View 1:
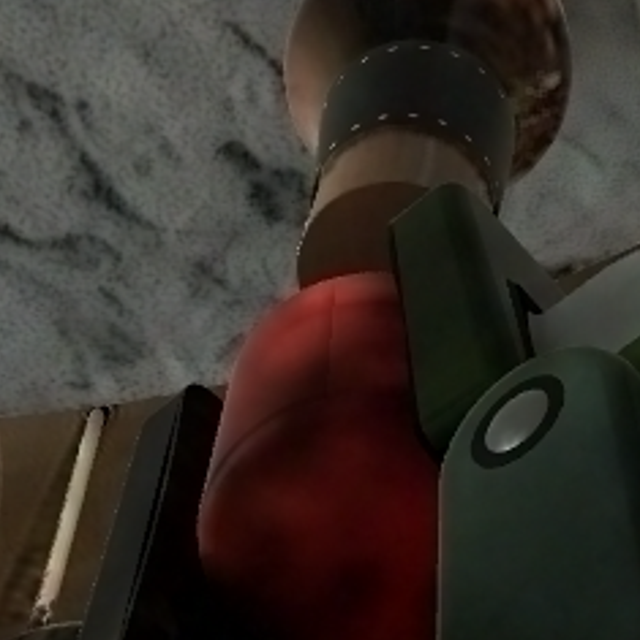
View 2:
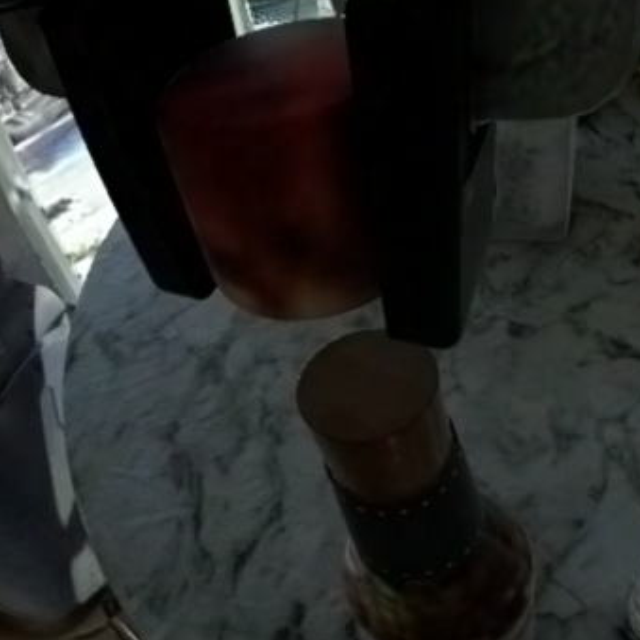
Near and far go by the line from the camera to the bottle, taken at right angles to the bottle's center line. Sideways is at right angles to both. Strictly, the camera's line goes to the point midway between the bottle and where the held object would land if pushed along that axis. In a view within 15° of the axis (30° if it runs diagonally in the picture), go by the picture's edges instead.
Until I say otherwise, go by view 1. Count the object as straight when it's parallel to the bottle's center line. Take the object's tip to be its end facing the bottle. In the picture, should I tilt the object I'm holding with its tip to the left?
No
